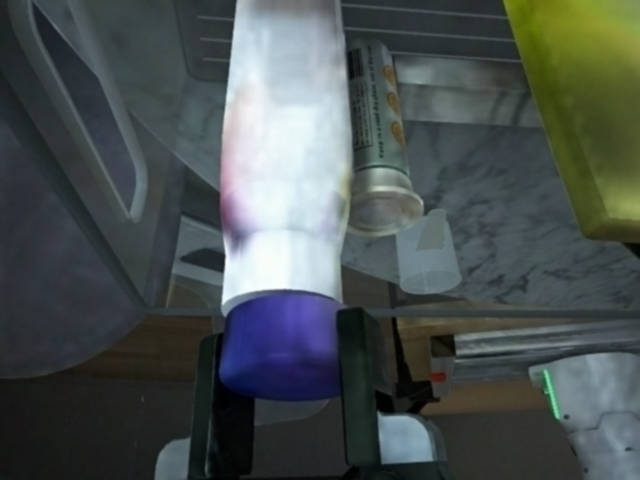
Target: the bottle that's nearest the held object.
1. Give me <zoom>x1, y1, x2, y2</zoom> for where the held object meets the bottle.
<zoom>120, 200, 400, 480</zoom>
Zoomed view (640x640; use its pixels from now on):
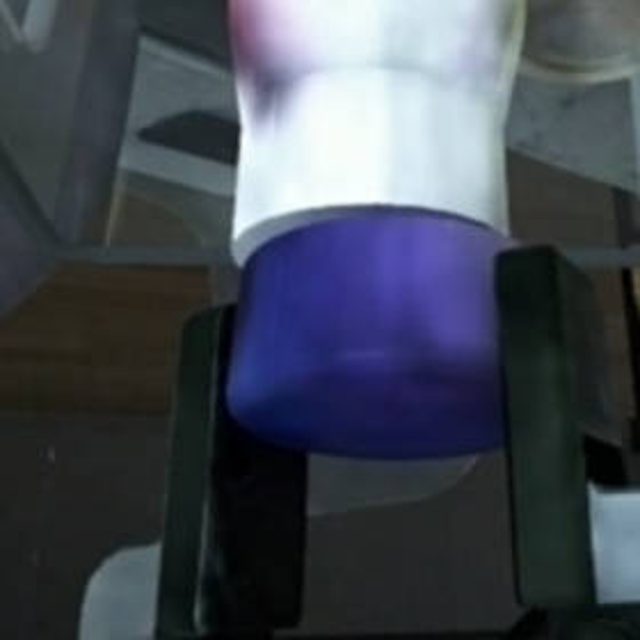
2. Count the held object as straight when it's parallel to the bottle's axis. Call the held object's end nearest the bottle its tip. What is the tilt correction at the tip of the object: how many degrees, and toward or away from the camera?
5° toward the camera
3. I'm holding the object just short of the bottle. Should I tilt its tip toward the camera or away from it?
Toward the camera.
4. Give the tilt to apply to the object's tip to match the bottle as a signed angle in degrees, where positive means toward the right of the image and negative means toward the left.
-2°
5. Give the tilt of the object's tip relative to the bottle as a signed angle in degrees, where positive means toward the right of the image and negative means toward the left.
+2°
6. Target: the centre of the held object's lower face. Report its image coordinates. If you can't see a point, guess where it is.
[395, 280]
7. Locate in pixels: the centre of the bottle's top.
[371, 256]
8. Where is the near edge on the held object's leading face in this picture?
[398, 210]
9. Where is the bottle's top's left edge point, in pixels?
[231, 256]
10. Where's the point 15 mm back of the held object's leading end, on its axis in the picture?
[391, 396]
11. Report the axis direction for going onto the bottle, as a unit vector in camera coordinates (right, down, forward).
[-0.03, -0.88, 0.48]
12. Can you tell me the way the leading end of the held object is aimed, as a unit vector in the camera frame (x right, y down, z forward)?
[0.00, -0.83, 0.56]
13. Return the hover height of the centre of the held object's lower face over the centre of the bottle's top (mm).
3.2 mm
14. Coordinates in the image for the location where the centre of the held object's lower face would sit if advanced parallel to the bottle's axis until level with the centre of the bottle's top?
[395, 257]
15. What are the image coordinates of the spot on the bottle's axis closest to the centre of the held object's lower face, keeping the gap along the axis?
[371, 279]
